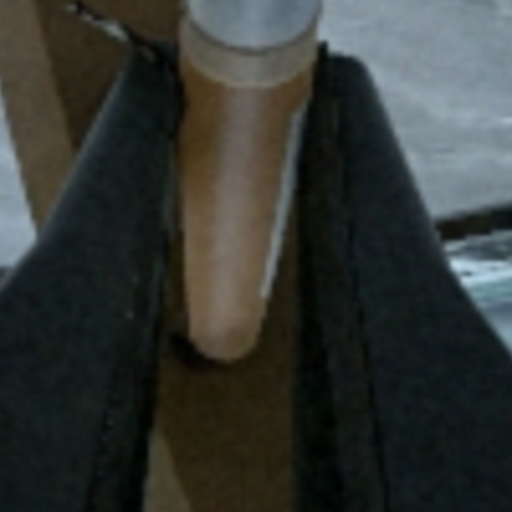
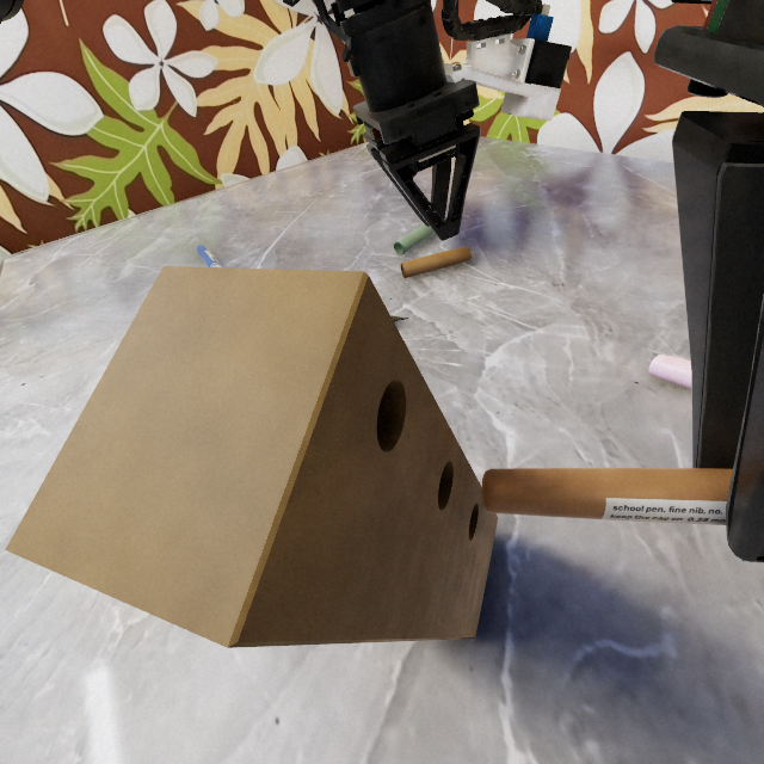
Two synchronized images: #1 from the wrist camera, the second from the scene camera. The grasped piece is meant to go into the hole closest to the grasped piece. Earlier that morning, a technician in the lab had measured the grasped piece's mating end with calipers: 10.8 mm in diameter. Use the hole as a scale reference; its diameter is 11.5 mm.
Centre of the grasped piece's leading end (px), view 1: (223, 334)
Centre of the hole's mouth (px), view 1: (205, 339)
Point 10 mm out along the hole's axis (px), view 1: (228, 328)
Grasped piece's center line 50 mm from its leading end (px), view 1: (238, 177)
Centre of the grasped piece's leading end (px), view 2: (483, 490)
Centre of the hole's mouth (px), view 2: (446, 485)
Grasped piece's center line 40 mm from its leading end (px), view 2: (670, 495)
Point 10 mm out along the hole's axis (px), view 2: (489, 494)
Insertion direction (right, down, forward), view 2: [-0.91, -0.12, 0.40]
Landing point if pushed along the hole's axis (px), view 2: (445, 482)
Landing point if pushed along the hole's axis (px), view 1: (204, 344)
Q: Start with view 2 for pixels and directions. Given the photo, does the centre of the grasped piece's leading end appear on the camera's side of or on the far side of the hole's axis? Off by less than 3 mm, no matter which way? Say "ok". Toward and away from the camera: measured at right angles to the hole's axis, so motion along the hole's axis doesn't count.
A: ok
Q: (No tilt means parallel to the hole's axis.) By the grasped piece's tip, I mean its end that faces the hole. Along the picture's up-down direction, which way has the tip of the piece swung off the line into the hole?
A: Downward
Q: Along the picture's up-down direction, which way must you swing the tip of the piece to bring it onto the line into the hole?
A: Upward
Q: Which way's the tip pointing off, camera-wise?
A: Toward the camera.
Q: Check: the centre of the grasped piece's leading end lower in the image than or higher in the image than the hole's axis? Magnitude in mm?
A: Higher, 0.6 mm
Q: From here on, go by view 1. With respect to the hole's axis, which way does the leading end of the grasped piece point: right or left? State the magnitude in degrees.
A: Right, 18°
